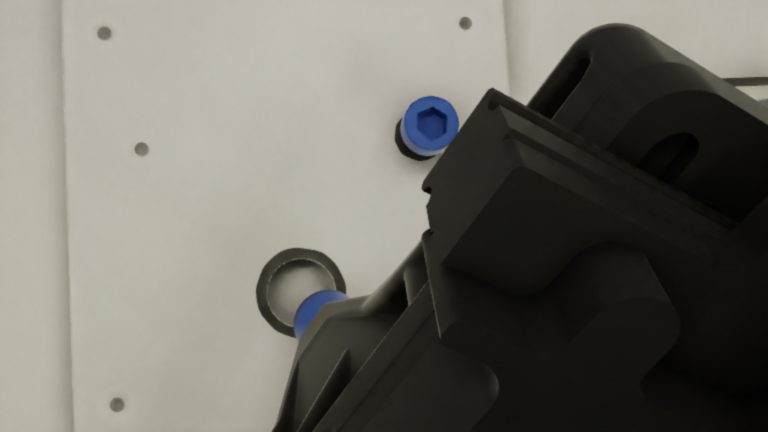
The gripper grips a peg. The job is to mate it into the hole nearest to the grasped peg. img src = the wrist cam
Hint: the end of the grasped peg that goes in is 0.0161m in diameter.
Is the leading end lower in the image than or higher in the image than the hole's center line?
Lower
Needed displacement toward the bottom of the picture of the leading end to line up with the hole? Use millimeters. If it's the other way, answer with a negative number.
-7
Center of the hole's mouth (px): [301, 293]
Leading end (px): [326, 322]
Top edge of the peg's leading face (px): [328, 289]
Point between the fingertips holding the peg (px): [351, 334]
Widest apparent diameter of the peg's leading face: 68 px
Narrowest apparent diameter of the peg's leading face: 63 px
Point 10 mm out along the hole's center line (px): [301, 293]
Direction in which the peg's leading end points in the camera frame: [-0.30, -0.14, 0.94]
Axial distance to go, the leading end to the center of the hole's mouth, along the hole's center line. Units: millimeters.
Unclear from nearly end-on: roughly 0 to 10 mm. A look from the side would settle it.
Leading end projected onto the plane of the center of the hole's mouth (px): [325, 321]
